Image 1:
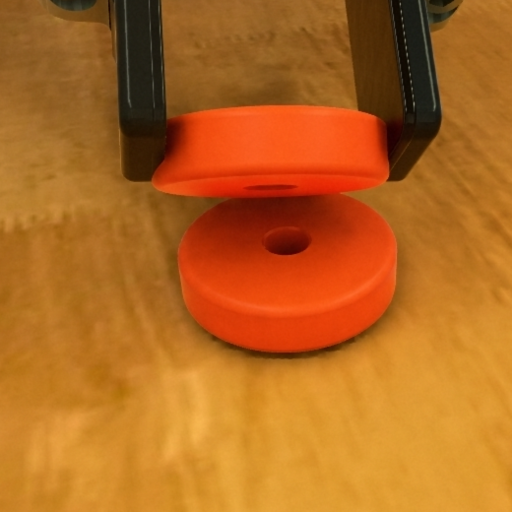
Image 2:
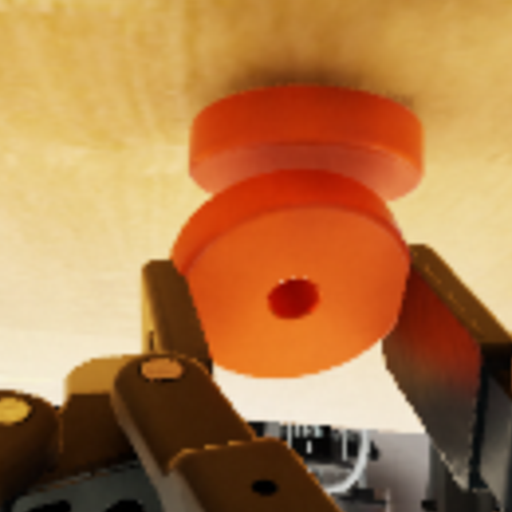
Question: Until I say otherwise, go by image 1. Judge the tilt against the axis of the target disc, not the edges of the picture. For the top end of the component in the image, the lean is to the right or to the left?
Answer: right

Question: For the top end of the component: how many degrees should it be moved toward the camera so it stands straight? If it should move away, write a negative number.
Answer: +37°

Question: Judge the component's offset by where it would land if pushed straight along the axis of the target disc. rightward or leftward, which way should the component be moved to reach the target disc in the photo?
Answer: rightward

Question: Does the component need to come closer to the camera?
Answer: No.
